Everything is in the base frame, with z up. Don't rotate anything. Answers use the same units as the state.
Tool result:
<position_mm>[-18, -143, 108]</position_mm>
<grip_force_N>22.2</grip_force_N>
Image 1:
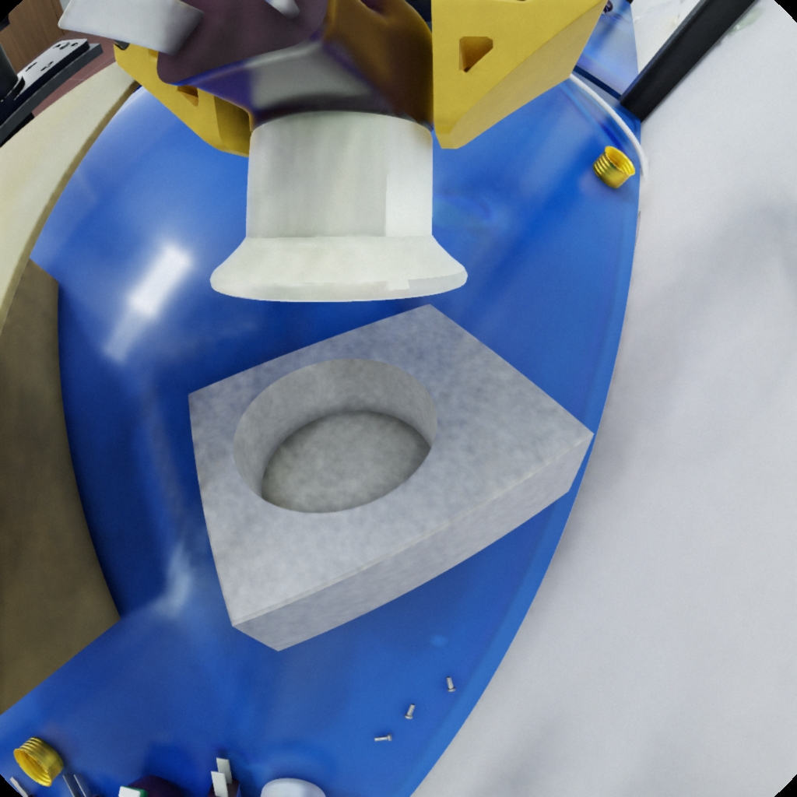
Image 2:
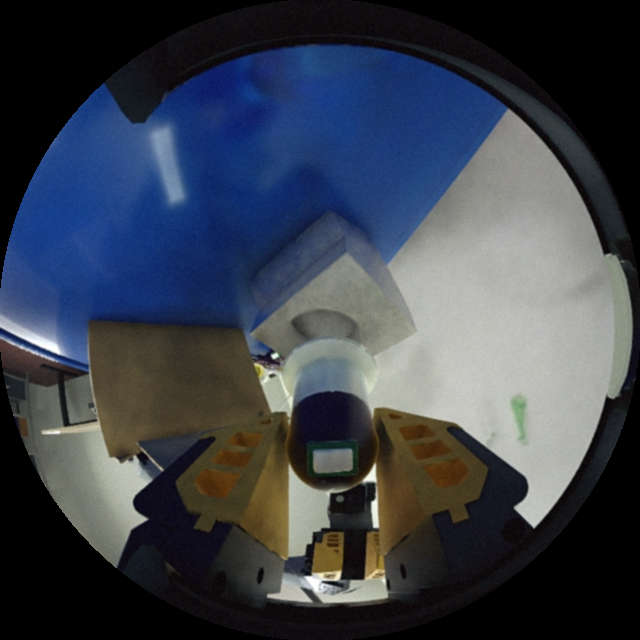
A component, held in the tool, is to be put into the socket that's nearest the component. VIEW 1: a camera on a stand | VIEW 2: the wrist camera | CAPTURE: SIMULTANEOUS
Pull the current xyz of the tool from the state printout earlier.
[-18, -143, 108]
